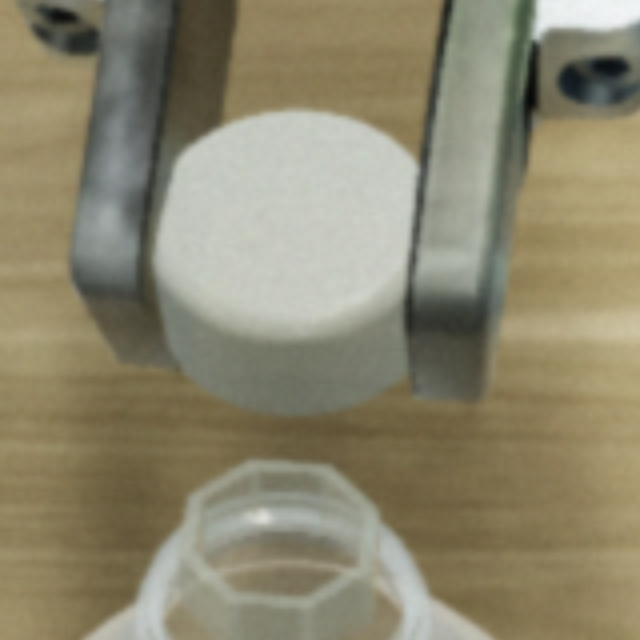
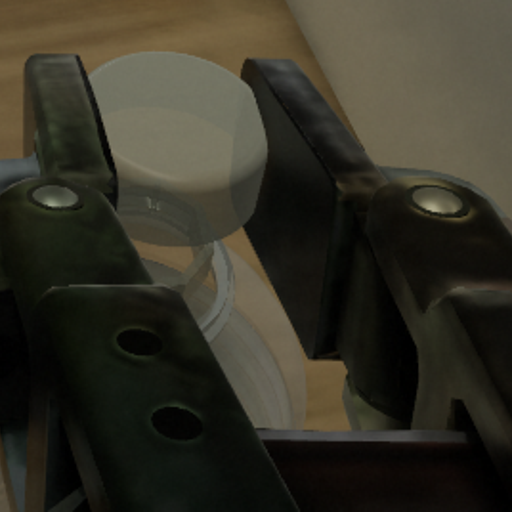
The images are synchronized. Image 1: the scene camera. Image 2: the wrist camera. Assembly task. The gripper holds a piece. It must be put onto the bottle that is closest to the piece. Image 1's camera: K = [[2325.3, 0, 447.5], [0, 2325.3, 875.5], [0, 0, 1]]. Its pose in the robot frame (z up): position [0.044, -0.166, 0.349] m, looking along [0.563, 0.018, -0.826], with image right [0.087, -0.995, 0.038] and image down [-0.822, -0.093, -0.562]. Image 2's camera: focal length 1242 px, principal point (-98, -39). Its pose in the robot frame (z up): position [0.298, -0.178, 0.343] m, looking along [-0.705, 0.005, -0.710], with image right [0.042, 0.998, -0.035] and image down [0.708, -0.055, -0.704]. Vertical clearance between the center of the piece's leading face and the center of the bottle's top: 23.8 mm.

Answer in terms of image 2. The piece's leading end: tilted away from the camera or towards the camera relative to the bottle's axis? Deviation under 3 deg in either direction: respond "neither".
Towards
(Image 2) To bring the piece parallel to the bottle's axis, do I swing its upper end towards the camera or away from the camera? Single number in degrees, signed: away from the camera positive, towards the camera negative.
-9.0
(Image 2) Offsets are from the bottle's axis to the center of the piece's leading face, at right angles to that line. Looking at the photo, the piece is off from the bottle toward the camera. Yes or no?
Yes
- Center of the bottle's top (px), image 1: (279, 532)
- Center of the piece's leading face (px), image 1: (300, 301)
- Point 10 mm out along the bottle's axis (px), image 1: (277, 458)
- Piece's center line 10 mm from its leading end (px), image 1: (291, 224)
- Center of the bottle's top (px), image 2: (146, 230)
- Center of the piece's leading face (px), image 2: (161, 172)
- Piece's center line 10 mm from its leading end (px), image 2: (171, 117)
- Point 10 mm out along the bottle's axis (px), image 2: (153, 192)
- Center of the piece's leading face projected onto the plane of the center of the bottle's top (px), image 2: (143, 267)
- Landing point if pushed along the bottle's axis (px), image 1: (303, 486)
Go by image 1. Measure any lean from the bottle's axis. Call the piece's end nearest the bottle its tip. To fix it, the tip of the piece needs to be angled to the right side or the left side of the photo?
It needs to be angled to the left side.
